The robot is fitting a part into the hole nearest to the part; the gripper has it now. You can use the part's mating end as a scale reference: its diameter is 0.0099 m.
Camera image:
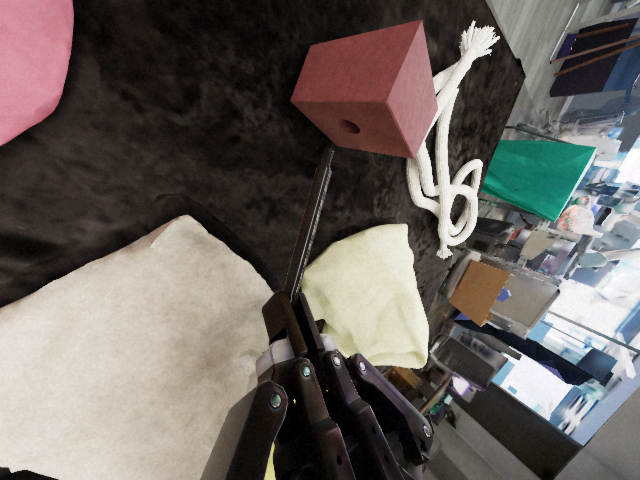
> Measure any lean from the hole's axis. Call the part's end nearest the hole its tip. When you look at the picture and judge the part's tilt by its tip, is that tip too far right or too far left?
The tip is too far left.
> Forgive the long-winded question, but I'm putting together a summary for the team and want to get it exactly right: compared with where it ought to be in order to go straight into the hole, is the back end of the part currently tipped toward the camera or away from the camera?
Toward
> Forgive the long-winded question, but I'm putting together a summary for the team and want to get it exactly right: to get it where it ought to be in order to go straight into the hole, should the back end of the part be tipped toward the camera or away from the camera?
Away
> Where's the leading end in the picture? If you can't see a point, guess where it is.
(329, 150)
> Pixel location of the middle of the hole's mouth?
(348, 126)
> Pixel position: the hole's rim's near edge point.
(350, 121)
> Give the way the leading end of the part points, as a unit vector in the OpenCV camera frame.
[0.26, -0.96, 0.01]
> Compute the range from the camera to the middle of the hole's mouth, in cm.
14.5 cm
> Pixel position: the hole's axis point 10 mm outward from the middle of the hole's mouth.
(341, 142)
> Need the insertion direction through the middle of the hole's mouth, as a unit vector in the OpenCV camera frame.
[0.39, -0.91, -0.15]
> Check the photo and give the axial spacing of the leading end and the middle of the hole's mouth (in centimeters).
1.72 cm
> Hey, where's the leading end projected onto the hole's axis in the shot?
(337, 153)
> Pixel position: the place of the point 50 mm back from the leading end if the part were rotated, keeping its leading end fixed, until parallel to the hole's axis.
(299, 223)
